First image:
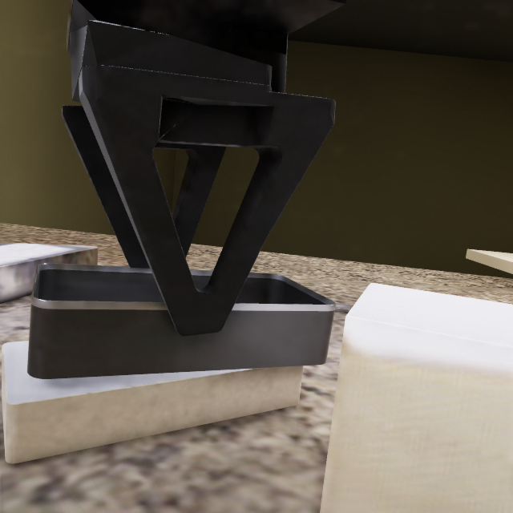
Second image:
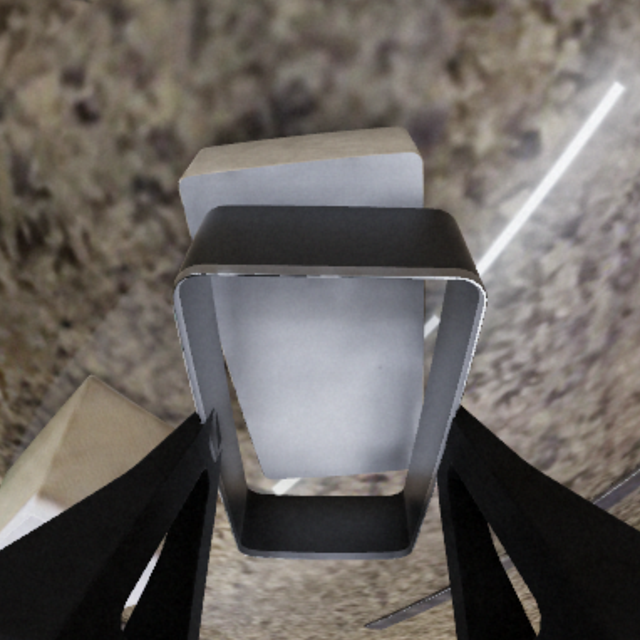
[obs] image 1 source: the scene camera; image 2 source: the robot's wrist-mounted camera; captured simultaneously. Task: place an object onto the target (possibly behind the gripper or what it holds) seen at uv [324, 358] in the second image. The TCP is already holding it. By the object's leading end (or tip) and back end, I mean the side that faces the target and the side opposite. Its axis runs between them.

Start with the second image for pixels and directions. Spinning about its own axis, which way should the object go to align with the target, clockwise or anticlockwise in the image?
It should go anticlockwise.

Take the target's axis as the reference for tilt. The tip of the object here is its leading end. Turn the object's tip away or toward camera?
away

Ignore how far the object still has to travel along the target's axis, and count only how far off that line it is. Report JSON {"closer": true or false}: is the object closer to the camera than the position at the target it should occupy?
{"closer": false}

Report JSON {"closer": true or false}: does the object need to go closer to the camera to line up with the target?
{"closer": true}

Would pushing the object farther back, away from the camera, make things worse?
Yes
